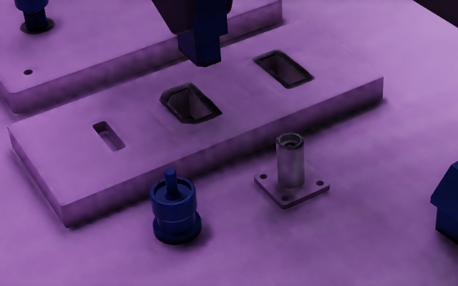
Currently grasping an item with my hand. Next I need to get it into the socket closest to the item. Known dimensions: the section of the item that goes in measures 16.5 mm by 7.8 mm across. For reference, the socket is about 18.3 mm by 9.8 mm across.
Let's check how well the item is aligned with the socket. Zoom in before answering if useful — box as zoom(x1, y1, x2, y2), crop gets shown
zoom(130, 0, 290, 160)
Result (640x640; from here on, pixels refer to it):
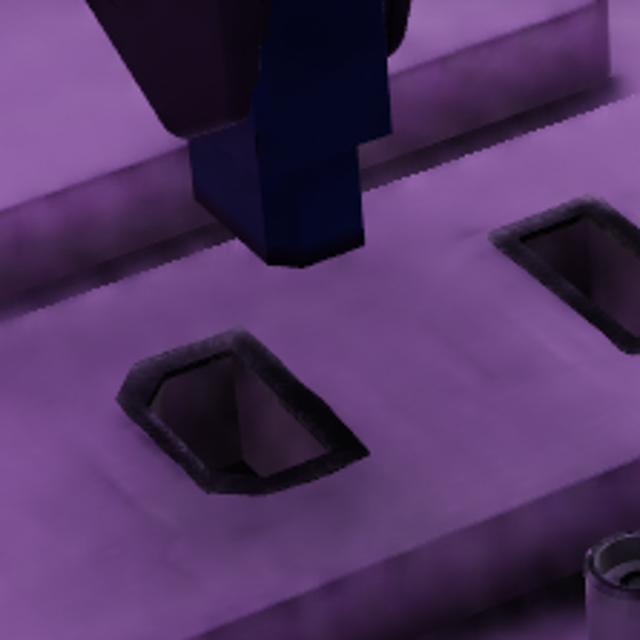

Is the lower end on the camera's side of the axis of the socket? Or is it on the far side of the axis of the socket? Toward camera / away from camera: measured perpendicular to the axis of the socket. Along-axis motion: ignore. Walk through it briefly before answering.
Lower end at [272, 216], socket at [229, 417]
Gap along the axis ≈ 15.6 mm
Pushed straight in, it lands at [289, 374]
Its miss has a component of 36.3 px away from the camera
Scale that way ≈ 6.8 px/mm
Offset = 36.3 / 6.8 = 5.3 mm
Answer: far side

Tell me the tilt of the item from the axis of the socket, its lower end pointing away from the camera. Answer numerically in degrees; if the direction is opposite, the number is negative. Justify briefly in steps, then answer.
Lower end at [272, 216]
10 mm back along its center line: [262, 109]
If it were straight, that would be at [261, 110]
The difference has a component of 0.3 px away from the camera
At about 6.34 px/mm, that's 0.3 / 6.34 = 0.0 mm
Its tail end leans asin(0.0 / 10) = 0° that way
Answer: 0

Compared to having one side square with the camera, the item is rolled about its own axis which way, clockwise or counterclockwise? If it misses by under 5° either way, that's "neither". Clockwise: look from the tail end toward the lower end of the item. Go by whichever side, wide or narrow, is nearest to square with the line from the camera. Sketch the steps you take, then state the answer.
Across its lower end, its midline runs from [230, 232] to [315, 201]
Square to the camera, that would run from [224, 221] to [321, 212]
So it's rolled about 26° counterclockwise
Answer: counterclockwise

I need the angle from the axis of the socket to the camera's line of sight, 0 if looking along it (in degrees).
55

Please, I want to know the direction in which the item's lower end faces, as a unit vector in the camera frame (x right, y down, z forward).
[0.06, 0.80, 0.60]

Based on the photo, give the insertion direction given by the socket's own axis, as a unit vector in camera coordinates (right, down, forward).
[0.07, 0.79, 0.61]

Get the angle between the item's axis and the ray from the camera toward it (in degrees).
59
